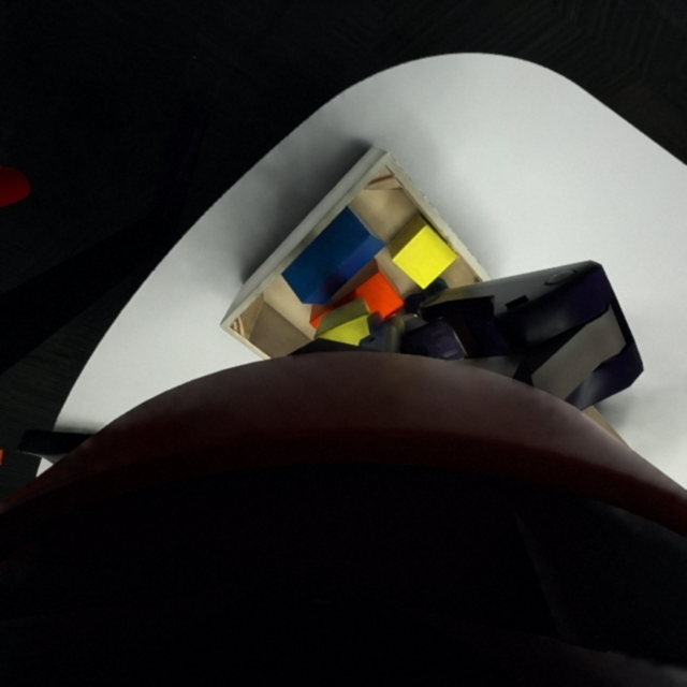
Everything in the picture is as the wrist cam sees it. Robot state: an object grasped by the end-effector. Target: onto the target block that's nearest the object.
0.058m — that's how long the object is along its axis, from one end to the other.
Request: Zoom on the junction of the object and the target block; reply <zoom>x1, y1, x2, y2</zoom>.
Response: <zoom>270, 190, 480, 400</zoom>
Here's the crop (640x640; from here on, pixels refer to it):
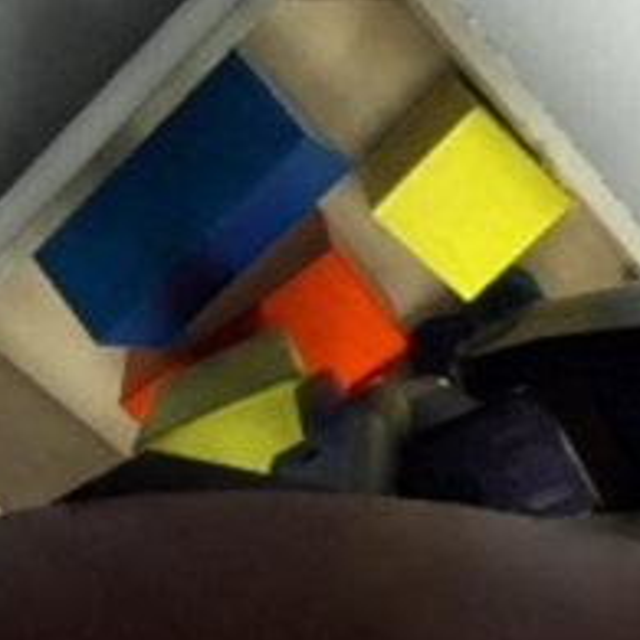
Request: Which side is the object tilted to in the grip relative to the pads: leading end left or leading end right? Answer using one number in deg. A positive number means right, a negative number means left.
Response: -1
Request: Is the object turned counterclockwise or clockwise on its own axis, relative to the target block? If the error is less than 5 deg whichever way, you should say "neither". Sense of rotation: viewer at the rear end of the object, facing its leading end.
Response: clockwise
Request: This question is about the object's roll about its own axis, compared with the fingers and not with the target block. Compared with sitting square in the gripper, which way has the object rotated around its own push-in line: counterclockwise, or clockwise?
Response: It has rotated clockwise, by 5 degrees.
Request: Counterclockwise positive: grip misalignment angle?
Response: -5°
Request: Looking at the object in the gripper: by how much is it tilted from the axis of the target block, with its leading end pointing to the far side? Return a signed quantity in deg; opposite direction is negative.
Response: +17
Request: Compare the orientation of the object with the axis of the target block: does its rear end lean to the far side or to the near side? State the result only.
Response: near side
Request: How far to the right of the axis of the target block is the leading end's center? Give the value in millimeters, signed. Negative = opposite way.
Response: -3.4
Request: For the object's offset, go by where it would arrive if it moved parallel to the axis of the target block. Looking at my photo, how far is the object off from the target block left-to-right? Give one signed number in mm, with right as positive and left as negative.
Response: -3.4 mm
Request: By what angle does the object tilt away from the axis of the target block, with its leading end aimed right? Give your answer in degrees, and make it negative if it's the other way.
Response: 0
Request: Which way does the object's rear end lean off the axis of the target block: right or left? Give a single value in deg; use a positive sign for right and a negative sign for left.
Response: 0
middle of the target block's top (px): (261, 375)
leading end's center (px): (248, 415)
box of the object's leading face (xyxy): [153, 321, 342, 506]
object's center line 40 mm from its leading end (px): (250, 462)
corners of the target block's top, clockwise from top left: (116, 404), (332, 245), (411, 346), (199, 490)
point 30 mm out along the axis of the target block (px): (268, 444)
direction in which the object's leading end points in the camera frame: [0.01, -0.24, 0.97]
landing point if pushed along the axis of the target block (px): (246, 376)
